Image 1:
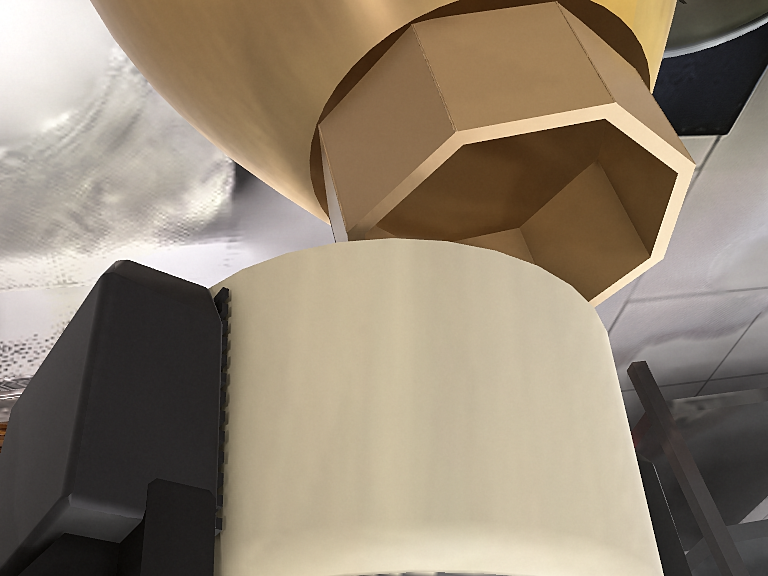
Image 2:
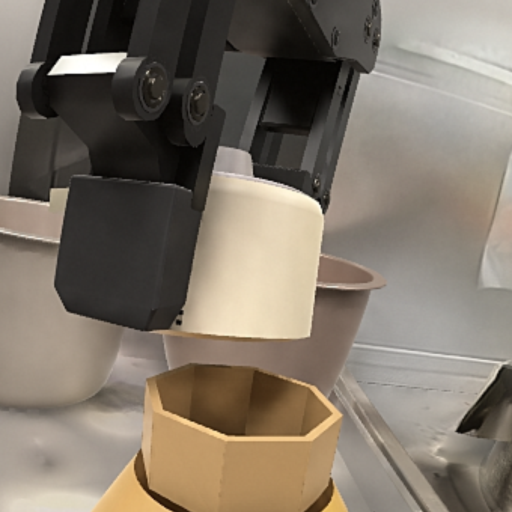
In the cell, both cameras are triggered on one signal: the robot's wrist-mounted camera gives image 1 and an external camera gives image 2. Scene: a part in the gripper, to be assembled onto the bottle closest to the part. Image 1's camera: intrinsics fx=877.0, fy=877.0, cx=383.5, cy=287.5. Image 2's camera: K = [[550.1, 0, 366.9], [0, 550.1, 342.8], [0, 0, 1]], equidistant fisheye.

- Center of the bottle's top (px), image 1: [518, 247]
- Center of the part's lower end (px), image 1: [384, 371]
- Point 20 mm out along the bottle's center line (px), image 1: [605, 453]
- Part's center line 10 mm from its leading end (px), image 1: [389, 481]
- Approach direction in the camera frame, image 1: [-0.22, -0.77, 0.60]
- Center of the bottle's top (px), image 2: [242, 397]
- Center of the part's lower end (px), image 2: [202, 330]
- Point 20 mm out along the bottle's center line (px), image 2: [263, 270]
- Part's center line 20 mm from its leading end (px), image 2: [217, 213]
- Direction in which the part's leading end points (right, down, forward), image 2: [-0.13, 0.99, 0.08]
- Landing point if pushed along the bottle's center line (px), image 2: [198, 365]
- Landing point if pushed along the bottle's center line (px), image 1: [368, 311]

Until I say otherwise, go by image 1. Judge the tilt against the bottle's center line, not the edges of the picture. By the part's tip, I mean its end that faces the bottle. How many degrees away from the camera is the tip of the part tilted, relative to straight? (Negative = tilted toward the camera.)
3°

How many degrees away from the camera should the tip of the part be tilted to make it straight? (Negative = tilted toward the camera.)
-3°

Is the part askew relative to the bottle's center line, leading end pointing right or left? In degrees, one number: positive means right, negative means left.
+10

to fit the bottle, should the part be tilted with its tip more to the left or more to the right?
left

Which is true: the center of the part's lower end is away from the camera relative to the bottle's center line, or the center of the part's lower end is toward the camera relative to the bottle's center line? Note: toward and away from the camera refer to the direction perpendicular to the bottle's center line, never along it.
Away

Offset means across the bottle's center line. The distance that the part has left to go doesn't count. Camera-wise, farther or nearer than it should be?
Farther
